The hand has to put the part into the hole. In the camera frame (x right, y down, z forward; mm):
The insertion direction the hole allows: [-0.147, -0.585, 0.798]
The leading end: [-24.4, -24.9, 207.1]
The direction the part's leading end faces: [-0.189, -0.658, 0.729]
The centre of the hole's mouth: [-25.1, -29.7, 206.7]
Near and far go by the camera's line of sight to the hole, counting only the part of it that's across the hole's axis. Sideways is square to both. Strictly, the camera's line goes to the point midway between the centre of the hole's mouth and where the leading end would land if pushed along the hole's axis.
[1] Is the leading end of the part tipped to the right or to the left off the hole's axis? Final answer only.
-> left

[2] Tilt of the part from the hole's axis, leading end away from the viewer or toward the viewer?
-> toward

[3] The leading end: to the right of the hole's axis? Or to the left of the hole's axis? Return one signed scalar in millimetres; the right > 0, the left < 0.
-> 0.3

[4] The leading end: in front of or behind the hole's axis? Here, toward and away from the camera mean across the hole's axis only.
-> behind
